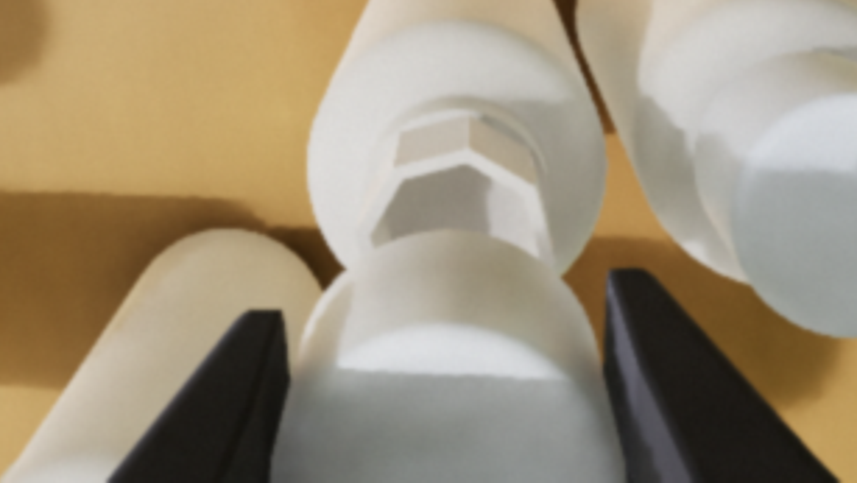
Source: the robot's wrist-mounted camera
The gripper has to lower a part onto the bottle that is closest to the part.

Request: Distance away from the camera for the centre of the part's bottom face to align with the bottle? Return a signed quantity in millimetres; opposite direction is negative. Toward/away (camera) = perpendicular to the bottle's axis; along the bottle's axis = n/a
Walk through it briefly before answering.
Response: Leading end at [448, 378], bottle at [455, 246]
Gap along the axis ≈ 25.5 mm
Pushed straight on, it lands at [452, 275]
Its miss has a component of 29.1 px further from the camera
Scale that way ≈ 9.82 px/mm
Offset = 29.1 / 9.82 = 3.0 mm
Answer: -3.0
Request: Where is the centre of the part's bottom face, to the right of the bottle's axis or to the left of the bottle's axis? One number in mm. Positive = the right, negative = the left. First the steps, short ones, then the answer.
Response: Leading end at [448, 378], bottle at [455, 246]
Gap along the axis ≈ 25.5 mm
Pushed straight on, it lands at [452, 275]
Its miss has a component of 2.2 px to the left
Scale that way ≈ 10.0 px/mm
Offset = 2.2 / 10.0 = 0.2 mm
Answer: -0.2
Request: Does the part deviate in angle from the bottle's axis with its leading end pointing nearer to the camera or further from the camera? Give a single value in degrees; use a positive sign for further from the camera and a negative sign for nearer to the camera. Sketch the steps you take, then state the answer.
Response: If it were straight, the part would be seen about 23° from end-on
It's seen about 21° from end-on
Its rear end leans 23 - 21 = 2° nearer to the camera, so its leading end points further from the camera
Answer: 2
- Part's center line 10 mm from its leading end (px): [448, 429]
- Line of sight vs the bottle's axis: 18 deg
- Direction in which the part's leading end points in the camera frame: [-0.01, -0.04, 1.00]
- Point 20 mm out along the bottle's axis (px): [453, 319]
